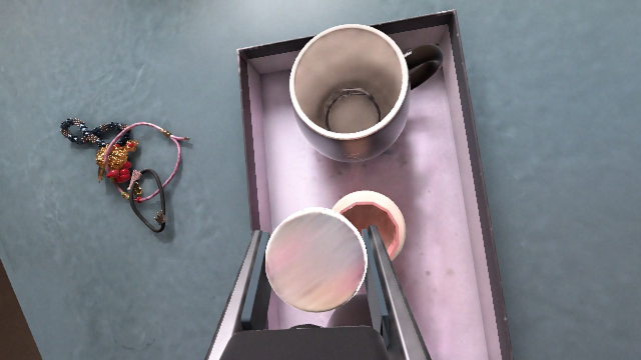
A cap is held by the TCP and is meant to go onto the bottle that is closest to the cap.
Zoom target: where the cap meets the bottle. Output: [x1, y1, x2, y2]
[170, 110, 400, 340]
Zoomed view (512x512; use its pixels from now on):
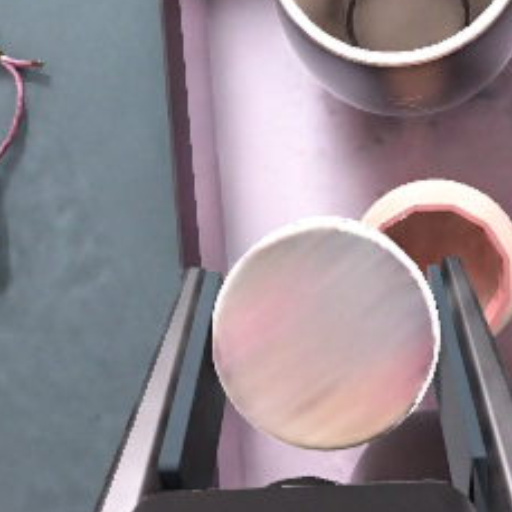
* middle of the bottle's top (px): (435, 277)
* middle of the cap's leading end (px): (326, 315)
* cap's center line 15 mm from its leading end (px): (325, 331)
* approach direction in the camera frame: [0.16, 0.07, 0.98]
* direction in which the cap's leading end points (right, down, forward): [0.00, 0.05, 1.00]
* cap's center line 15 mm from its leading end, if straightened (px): (312, 329)
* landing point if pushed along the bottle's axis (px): (341, 299)
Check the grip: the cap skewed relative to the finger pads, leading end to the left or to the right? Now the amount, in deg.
0°
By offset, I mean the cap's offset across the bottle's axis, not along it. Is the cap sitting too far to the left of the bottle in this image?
Yes
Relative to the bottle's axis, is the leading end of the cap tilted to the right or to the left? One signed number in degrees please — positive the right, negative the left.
-9
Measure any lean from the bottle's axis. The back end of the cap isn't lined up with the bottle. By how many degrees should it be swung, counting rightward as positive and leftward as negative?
-9°
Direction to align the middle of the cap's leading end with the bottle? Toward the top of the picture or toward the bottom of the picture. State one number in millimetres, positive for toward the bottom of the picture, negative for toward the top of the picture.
-5.7
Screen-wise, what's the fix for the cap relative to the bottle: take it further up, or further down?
Take it further up on the screen.
